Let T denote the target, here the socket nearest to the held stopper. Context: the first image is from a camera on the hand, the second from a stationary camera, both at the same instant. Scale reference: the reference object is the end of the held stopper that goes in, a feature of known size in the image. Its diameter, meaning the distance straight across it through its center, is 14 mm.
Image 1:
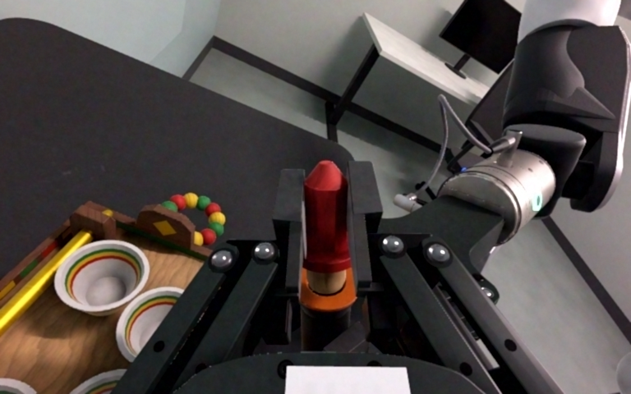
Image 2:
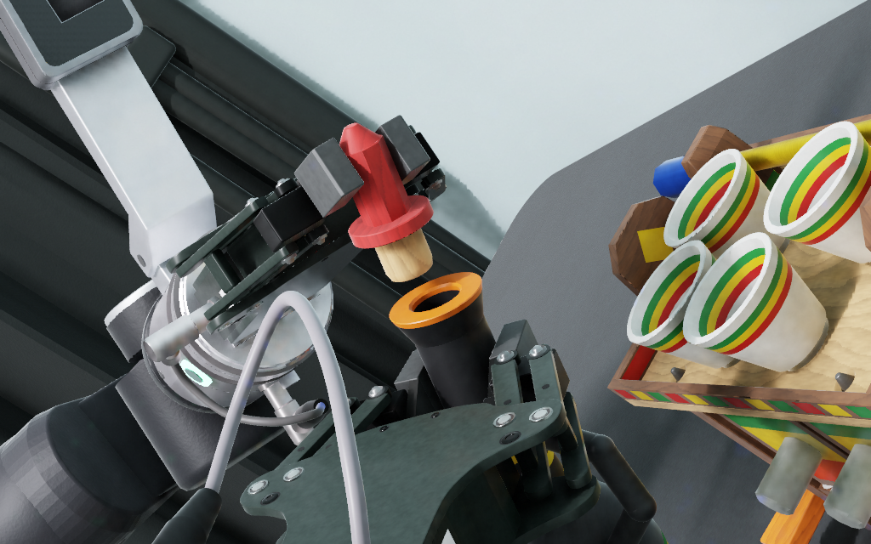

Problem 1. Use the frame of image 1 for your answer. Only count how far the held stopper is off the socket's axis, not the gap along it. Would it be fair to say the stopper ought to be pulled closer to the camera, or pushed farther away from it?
pushed
